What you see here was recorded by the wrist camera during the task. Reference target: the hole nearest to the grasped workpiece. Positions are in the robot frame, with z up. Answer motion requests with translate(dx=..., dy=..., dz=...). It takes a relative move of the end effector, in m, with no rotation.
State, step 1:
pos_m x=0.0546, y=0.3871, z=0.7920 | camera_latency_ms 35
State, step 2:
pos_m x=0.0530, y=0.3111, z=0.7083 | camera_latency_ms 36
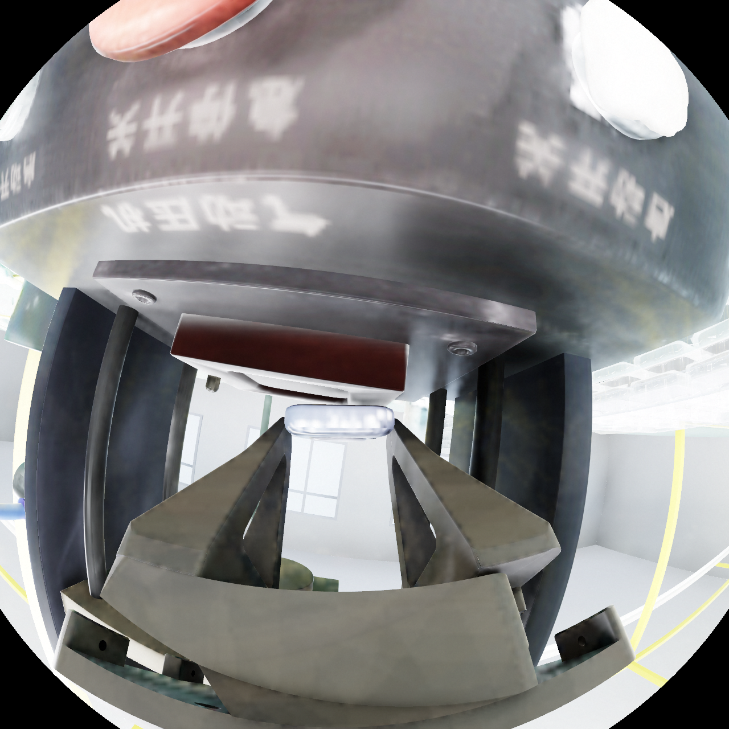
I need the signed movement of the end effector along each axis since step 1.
x=-0.0016, y=-0.0760, z=-0.0837
